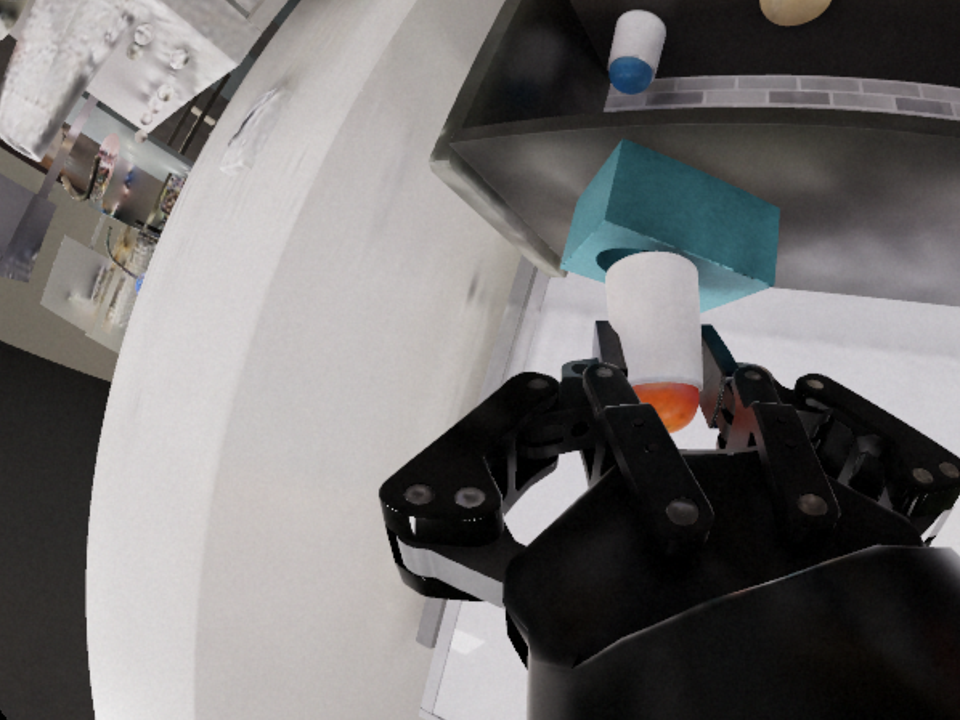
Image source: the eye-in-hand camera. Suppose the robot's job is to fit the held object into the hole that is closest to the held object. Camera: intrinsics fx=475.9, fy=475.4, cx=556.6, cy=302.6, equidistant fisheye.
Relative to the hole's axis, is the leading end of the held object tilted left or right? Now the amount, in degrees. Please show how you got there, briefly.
Leading end at (651, 274)
50 mm back along its center line: (658, 406)
If it were straight, that would be at (623, 406)
The difference has a component of 32.9 px right
At about 2.92 px/mm, that's 32.9 / 2.92 = 11.3 mm
Its back end leans asin(11.3 / 50) = 13° that way, so its leading end points left
Answer: 13° left
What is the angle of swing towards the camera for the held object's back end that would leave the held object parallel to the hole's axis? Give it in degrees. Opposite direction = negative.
-9
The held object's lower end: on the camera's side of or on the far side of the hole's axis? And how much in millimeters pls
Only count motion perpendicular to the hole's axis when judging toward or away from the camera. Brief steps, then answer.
Leading end at (651, 274), hole at (641, 268)
Gap along the axis ≈ 5.9 mm
Pushed straight in, it lands at (654, 259)
Its miss has a component of 11.2 px towards the camera
Scale that way ≈ 0.97 px/mm
Offset = 11.2 / 0.97 = 11.5 mm
Answer: 11.5 mm to the camera's side
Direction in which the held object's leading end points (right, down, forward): [0.03, -0.90, 0.44]
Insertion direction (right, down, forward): [0.24, -0.93, 0.26]
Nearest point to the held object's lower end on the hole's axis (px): (638, 282)
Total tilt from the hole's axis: 16°
